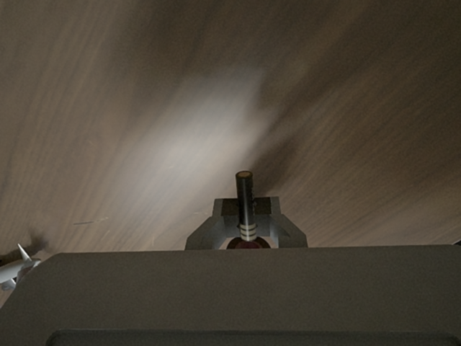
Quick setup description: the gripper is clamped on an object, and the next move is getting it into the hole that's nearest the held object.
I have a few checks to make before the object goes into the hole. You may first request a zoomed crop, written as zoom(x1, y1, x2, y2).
zoom(200, 170, 310, 280)
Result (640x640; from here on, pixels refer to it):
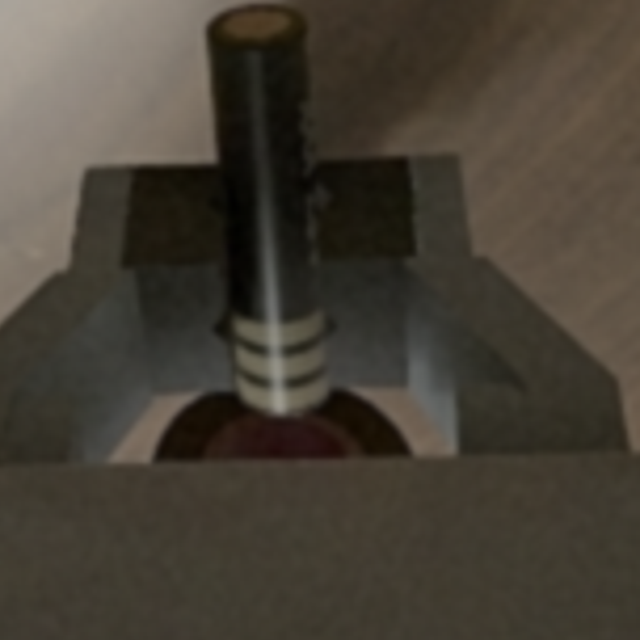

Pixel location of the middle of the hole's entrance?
[285, 471]

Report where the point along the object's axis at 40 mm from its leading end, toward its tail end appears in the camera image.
[259, 64]

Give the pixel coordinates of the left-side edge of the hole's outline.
[217, 465]

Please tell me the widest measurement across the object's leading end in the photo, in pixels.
95 px

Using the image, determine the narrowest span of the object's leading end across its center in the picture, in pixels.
57 px

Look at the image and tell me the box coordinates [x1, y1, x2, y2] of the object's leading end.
[238, 368, 333, 426]

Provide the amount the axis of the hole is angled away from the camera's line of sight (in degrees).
41.2 degrees

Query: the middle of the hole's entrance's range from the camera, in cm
20.3 cm

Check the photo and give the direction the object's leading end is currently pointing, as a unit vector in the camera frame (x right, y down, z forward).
[0.09, 0.90, 0.42]

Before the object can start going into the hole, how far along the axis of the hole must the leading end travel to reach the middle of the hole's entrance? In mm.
8 mm

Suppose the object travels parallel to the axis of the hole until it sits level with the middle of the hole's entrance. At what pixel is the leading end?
[282, 446]

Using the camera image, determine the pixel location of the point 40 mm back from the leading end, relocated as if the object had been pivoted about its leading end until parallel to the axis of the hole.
[305, 101]

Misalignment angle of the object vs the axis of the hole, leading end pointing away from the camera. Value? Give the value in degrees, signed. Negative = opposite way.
-9.5

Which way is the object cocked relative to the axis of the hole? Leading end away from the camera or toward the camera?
toward

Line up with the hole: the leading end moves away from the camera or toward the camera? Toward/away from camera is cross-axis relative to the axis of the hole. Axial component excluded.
toward

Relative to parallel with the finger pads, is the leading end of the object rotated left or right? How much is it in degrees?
0.0 degrees
